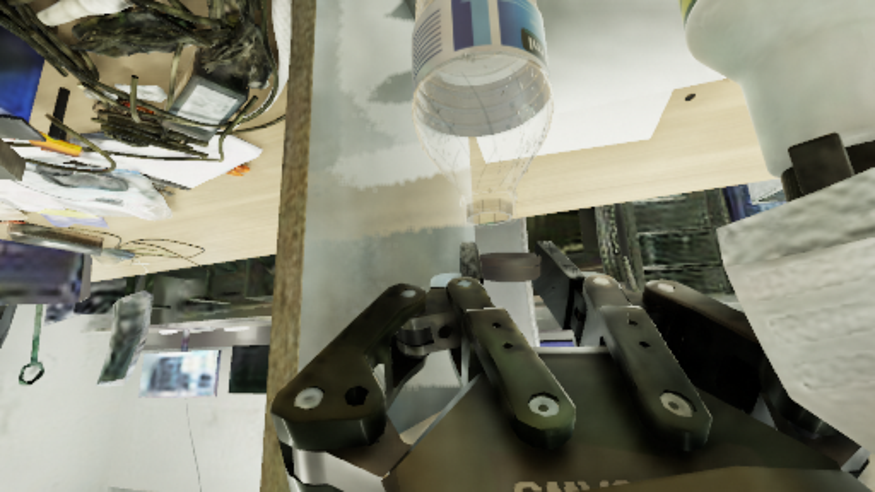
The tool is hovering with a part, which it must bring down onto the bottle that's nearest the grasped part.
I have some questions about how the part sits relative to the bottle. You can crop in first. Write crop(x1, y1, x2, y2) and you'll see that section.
crop(410, 140, 590, 320)
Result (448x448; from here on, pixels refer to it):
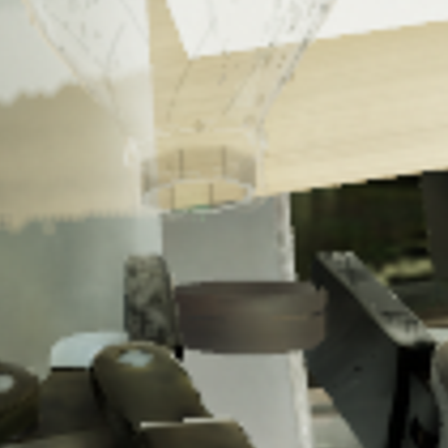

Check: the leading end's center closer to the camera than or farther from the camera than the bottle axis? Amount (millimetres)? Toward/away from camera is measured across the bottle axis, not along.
Can't tell exactly from this view: probably between 7.0 mm closer and 4.0 mm farther. A closer look or another angle would help.

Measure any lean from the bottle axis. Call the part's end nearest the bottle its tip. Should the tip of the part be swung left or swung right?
It should be swung left.

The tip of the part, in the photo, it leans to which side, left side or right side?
right

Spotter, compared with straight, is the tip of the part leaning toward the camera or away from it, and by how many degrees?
Toward the camera, 19°

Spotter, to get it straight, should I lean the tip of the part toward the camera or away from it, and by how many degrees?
Away from the camera, 19°

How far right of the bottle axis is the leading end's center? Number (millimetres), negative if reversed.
+6.9

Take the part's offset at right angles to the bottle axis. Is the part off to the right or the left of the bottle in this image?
The right

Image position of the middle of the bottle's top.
(198, 197)

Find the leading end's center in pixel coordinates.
(245, 287)

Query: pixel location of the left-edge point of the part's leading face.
(167, 288)

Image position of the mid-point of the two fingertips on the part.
(235, 301)

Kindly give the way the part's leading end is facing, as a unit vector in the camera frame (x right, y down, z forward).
[-0.03, -1.00, -0.08]

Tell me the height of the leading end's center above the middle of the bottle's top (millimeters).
17.5

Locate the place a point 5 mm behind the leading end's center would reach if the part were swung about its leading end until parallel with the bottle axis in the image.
(248, 316)

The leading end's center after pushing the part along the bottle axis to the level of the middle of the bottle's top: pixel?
(237, 190)

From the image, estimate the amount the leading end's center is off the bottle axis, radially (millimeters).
7.1
